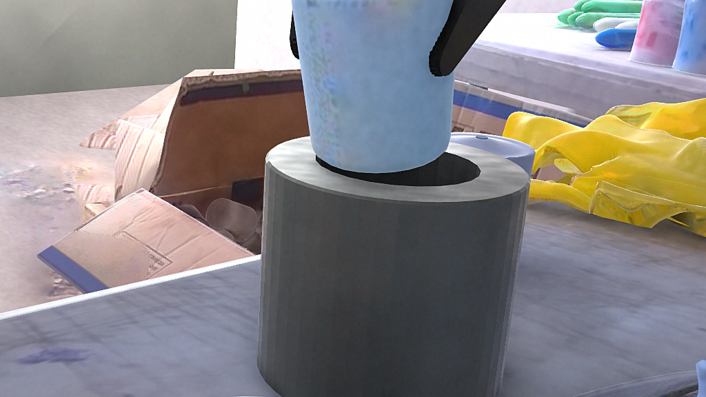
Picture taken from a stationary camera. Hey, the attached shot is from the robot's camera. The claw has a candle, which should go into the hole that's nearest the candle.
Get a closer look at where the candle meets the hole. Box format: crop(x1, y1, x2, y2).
crop(150, 0, 520, 370)
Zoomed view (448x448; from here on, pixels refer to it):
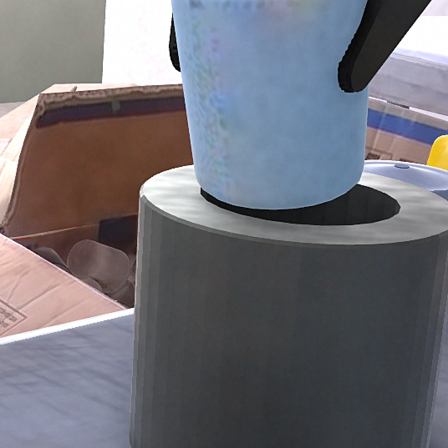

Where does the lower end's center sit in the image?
(279, 178)

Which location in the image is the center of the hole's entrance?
(300, 196)

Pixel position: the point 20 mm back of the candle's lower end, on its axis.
(276, 82)

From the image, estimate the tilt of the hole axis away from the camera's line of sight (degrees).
76 degrees

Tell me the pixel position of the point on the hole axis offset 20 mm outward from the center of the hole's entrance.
(309, 100)

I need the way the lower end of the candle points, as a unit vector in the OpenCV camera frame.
[0.05, 0.90, 0.43]

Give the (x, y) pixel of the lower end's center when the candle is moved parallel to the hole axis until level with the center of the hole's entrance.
(277, 198)

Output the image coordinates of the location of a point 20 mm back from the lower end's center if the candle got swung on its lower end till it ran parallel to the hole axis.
(288, 79)

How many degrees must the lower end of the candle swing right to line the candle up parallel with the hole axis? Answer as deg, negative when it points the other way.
-6

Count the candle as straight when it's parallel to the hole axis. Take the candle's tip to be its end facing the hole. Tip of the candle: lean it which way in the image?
Left

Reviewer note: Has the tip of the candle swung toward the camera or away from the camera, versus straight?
The tip has swung 9° away from the camera.

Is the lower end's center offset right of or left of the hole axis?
left

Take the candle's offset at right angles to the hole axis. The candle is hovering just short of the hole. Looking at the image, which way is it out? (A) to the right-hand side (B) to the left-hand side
B

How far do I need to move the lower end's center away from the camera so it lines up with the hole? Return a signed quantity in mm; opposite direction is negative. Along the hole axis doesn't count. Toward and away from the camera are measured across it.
2.8

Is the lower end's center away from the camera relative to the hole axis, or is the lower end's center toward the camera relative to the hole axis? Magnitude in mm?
toward, 2.8 mm
